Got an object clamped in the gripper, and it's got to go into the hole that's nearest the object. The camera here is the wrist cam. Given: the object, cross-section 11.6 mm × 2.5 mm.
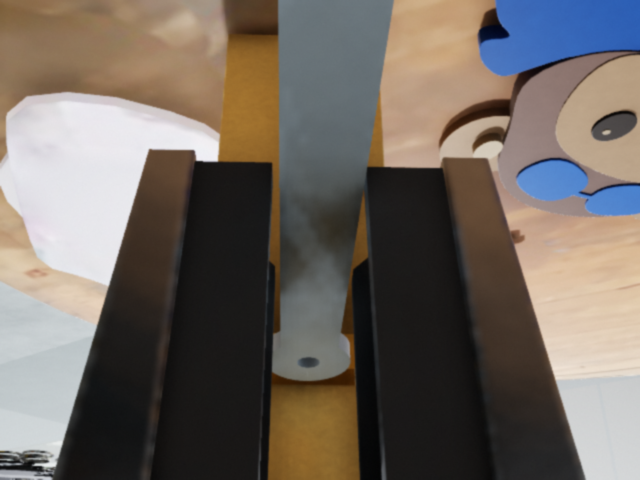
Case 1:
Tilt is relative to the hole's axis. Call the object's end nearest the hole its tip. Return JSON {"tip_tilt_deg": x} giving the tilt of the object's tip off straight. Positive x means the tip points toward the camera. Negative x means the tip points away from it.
{"tip_tilt_deg": 8}

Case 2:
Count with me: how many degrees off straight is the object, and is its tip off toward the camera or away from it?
8 degrees, toward the camera.

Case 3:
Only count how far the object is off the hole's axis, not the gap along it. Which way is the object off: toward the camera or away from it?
Toward the camera, 2.9 mm.

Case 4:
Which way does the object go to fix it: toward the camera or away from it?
Away from the camera, 2.9 mm.

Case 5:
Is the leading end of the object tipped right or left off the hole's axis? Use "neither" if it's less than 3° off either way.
neither
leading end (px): [306, 373]
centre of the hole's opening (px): [307, 358]
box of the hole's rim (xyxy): [248, 332, 364, 385]
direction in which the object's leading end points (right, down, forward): [-0.05, 0.60, 0.80]
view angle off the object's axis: 26°
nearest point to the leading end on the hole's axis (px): [307, 353]
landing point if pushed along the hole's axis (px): [306, 377]
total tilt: 8°
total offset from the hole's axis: 2.9 mm
